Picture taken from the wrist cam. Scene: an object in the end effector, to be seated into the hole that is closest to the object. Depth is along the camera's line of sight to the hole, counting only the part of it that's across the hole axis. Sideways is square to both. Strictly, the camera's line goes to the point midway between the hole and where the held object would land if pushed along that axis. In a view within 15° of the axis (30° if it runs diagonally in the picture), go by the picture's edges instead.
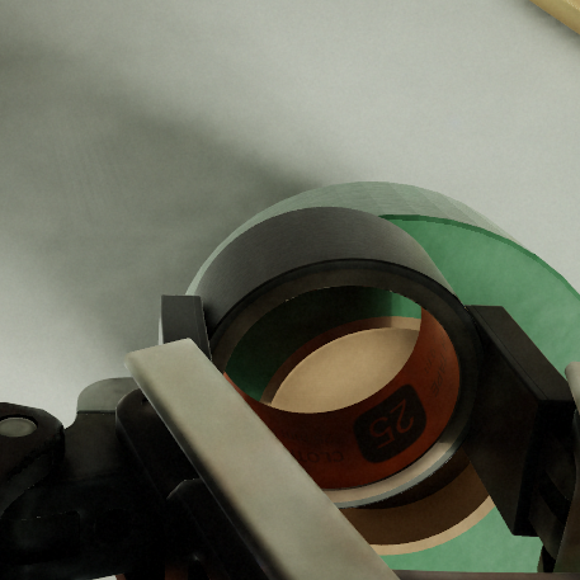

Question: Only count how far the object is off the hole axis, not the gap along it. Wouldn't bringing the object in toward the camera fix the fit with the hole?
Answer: No
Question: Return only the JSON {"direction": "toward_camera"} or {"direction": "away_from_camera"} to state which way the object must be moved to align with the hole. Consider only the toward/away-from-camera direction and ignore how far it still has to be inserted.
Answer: {"direction": "away_from_camera"}
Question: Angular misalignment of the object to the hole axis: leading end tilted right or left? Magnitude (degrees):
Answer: 1° left
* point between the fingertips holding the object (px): (321, 344)
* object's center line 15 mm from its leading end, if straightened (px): (323, 351)
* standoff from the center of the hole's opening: 8.9 mm
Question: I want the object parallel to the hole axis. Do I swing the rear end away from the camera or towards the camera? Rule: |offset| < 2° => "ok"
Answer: towards
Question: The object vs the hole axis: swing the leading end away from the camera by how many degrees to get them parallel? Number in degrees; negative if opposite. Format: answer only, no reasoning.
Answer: 9
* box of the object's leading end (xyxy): [187, 205, 445, 431]
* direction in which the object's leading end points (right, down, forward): [0.02, -0.42, 0.91]
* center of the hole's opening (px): (385, 440)
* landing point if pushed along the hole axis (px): (311, 311)
